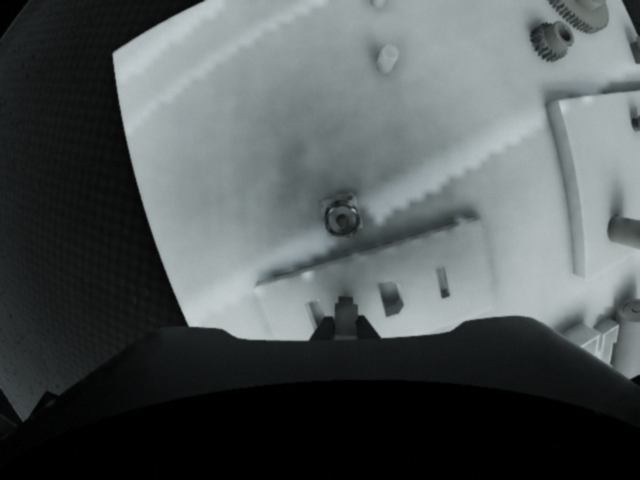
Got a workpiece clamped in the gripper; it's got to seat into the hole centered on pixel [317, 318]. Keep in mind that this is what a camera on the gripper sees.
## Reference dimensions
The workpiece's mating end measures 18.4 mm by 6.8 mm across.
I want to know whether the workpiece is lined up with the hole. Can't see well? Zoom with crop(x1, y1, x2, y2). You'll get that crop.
crop(270, 250, 400, 380)
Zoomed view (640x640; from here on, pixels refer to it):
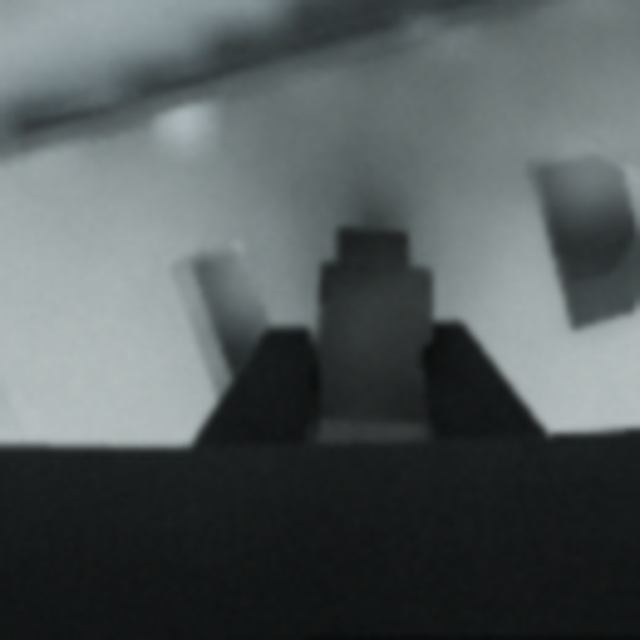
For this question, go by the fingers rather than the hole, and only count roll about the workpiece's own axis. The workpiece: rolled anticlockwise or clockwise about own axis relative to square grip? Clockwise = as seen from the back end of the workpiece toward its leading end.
Clockwise
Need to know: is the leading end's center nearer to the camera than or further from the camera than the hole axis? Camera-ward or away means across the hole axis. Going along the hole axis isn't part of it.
Nearer
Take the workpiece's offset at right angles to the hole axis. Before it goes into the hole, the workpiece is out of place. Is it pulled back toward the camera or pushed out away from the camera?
Pulled back
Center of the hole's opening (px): (235, 338)
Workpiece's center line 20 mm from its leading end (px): (369, 429)
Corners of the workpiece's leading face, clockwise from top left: (336, 227), (407, 231), (389, 390), (322, 387)
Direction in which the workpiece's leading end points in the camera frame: [0.05, -0.30, 0.95]
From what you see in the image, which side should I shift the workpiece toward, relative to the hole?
The left
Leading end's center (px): (364, 311)
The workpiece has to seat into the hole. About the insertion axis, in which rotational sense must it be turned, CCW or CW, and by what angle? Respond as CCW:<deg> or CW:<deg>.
CCW:21
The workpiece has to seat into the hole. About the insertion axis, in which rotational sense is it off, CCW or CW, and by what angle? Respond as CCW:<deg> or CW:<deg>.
CW:21
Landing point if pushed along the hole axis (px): (363, 305)
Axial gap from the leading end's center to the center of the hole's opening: 1.5 mm
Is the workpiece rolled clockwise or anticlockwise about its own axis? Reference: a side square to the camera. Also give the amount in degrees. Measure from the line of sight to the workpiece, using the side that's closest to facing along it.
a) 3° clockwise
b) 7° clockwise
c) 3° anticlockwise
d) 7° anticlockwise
b
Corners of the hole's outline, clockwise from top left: (168, 261), (241, 241), (299, 412), (228, 430)
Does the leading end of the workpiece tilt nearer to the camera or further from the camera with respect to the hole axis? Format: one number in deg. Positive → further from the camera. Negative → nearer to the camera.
-7
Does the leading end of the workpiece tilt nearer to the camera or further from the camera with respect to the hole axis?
Nearer
